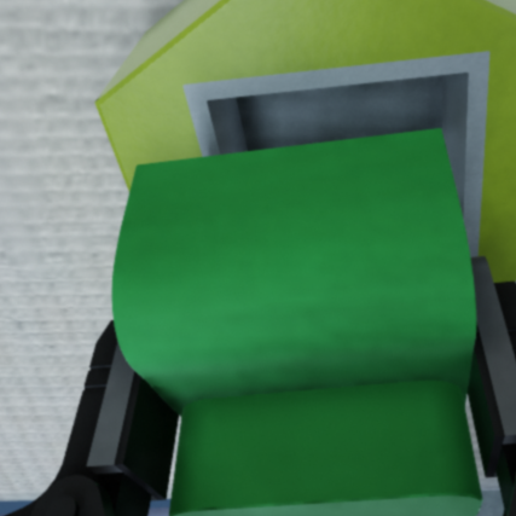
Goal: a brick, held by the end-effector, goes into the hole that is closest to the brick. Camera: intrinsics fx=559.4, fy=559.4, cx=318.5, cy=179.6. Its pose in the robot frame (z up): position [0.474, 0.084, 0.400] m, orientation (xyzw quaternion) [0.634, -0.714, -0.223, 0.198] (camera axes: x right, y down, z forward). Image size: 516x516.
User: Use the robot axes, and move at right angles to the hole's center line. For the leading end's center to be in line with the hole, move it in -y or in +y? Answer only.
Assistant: -y
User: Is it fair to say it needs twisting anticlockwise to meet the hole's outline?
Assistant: No
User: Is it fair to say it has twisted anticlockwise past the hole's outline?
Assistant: Yes
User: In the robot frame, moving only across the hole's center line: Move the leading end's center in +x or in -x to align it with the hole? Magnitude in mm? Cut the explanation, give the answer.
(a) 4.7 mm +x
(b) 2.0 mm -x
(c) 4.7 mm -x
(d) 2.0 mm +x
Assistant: c
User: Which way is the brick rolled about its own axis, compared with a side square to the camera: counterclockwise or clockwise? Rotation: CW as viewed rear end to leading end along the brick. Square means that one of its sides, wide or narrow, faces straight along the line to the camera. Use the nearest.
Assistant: Counterclockwise
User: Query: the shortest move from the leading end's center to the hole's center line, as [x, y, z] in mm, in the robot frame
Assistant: [-4.7, -9.7, 0.0]
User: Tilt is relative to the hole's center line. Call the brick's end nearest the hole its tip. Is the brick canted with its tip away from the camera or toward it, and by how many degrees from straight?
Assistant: Tip toward the camera, 15°
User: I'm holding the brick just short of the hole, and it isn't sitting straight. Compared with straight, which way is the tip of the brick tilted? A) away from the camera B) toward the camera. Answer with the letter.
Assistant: B
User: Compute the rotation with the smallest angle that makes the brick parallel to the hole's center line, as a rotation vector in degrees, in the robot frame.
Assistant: [0, 15, 0]
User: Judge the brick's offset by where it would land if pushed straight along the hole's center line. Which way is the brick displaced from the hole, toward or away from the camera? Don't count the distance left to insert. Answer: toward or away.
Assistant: toward
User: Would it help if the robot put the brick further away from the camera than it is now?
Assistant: Yes
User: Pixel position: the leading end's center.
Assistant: x=309, y=235
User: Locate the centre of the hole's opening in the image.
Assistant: x=347, y=192
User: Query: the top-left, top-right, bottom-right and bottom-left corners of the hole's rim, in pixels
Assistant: x=206, y=100, x=468, y=71, x=461, y=267, x=253, y=284
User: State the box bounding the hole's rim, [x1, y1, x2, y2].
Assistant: [206, 71, 468, 284]
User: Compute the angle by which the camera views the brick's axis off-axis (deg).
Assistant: 55°
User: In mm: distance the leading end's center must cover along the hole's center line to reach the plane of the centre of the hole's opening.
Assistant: 22.6 mm
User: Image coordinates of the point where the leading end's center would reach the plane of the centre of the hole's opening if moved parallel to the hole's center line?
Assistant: x=310, y=182
